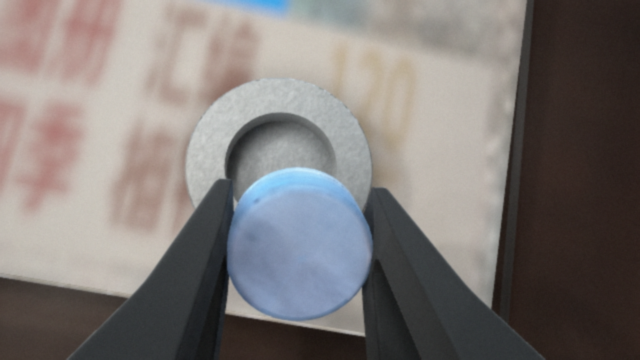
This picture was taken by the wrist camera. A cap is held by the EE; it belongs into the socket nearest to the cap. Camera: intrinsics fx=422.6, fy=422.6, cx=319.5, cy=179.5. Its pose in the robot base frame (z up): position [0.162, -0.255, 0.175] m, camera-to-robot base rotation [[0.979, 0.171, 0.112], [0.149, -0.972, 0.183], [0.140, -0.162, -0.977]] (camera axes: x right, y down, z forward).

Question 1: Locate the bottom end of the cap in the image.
[297, 229]

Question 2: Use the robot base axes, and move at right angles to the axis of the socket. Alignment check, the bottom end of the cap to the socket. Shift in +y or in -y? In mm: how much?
+y, 21 mm

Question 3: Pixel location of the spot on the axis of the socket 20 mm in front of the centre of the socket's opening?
[285, 152]

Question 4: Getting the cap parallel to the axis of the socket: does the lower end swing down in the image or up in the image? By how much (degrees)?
down, 24°

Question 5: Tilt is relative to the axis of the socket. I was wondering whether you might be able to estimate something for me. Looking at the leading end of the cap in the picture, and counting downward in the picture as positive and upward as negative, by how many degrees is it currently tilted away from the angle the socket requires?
-24°

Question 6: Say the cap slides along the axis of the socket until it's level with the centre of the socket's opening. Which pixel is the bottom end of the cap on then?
[288, 234]

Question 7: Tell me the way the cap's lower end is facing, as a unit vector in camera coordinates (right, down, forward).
[-0.10, -0.26, 0.96]

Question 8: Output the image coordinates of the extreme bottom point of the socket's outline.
[280, 222]

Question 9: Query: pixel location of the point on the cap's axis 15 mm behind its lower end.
[300, 256]

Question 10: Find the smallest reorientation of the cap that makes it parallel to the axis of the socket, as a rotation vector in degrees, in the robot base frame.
[-24, -2, 0]

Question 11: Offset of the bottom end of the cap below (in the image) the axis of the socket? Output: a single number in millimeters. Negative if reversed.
22

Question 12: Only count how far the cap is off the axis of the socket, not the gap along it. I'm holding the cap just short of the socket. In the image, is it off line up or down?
down

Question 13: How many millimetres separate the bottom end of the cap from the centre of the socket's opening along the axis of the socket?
Unclear from nearly end-on: probably 30 to 45 mm. A look from the side would settle it.

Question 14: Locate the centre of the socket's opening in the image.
[281, 166]

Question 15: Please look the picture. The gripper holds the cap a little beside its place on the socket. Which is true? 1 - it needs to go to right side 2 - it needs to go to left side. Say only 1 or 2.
2

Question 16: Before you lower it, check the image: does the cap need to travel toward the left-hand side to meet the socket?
Yes

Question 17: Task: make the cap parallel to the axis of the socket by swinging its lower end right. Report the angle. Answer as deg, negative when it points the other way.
-1

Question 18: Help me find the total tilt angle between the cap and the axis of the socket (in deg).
25°
